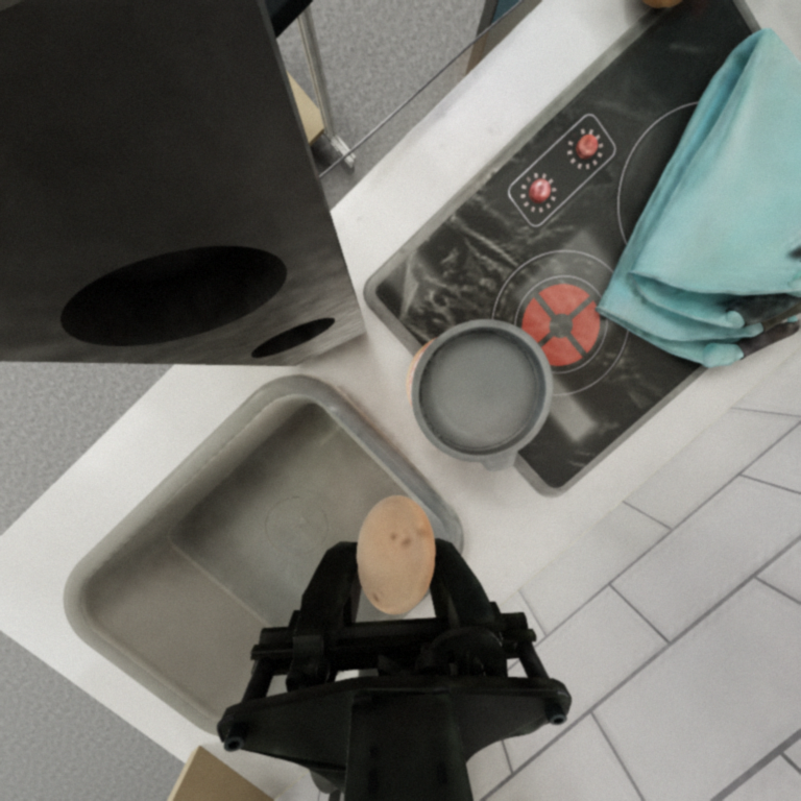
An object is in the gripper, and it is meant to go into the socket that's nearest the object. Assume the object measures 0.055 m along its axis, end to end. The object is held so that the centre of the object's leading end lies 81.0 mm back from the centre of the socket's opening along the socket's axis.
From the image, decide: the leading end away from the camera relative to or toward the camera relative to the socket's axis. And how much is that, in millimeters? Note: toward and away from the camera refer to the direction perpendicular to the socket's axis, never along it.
10.3 mm away
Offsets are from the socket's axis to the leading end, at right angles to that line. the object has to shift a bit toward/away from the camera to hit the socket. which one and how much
toward, 10.3 mm
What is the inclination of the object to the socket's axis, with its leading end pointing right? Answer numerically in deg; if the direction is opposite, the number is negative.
27
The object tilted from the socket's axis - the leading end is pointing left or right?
Right
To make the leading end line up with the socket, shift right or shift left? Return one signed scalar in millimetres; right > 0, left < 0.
-6.9
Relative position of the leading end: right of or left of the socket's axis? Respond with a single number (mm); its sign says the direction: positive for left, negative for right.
-6.9
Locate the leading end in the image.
[398, 498]
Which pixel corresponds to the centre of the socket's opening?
[294, 338]
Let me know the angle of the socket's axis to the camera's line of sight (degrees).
78
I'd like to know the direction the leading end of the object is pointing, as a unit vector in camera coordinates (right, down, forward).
[0.04, -0.99, -0.15]
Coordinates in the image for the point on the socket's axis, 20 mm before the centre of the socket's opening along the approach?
[319, 385]
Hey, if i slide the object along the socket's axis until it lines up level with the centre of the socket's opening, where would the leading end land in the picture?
[313, 335]
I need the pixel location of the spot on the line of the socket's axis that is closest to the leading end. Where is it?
[389, 516]
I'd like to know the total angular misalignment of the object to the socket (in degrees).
28
